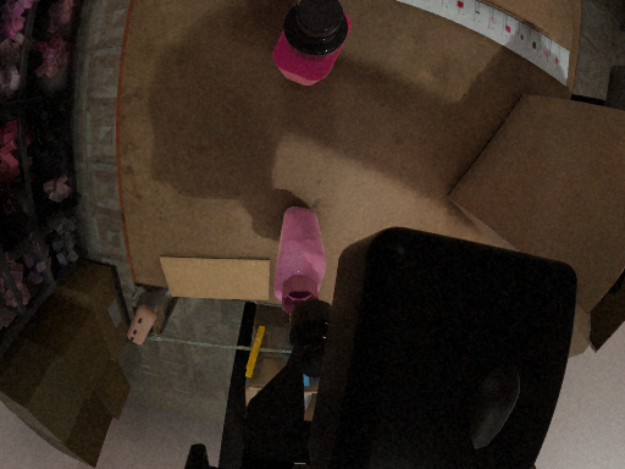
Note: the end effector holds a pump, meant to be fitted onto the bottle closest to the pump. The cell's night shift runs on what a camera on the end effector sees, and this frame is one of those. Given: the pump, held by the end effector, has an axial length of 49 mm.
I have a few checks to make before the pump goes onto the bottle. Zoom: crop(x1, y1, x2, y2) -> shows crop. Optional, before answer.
crop(230, 240, 380, 390)
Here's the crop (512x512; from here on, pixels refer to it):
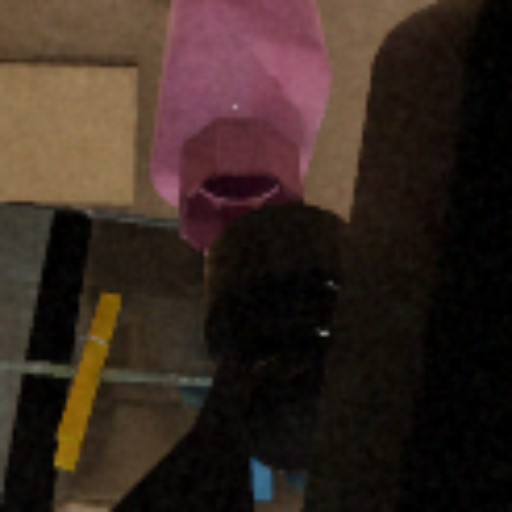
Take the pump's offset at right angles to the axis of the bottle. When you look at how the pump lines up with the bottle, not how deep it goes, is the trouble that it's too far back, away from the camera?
Yes
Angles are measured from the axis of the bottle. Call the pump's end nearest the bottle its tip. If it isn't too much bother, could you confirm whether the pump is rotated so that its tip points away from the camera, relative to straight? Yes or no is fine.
Yes
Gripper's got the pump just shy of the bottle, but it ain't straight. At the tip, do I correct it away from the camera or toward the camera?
Toward
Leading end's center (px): [286, 270]
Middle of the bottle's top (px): [240, 218]
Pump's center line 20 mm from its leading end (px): [292, 331]
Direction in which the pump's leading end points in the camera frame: [-0.06, -0.35, 0.94]
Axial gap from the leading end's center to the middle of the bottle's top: 14 mm
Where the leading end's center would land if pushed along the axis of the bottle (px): [282, 226]
